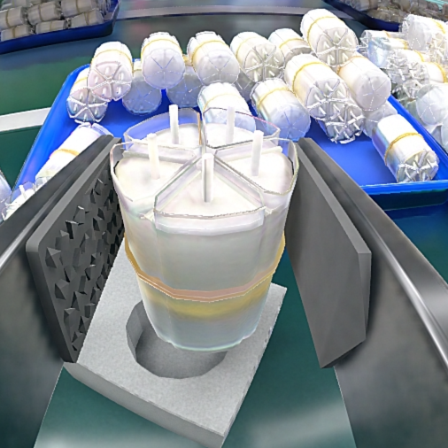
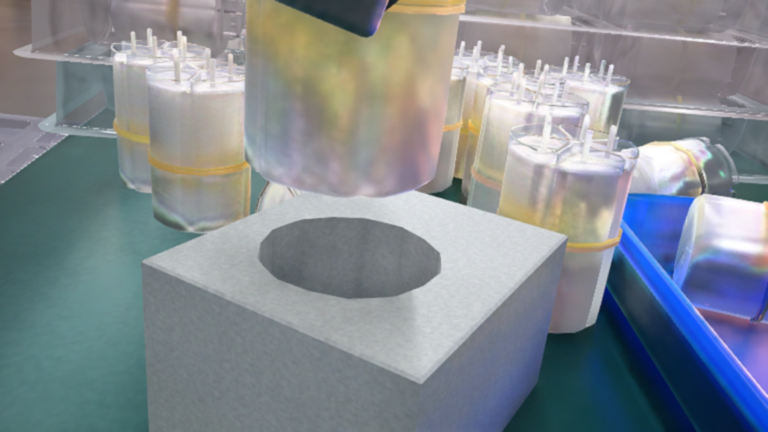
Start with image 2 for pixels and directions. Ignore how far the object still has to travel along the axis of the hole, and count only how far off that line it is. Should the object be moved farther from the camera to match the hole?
Yes

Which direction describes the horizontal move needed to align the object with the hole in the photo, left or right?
Right
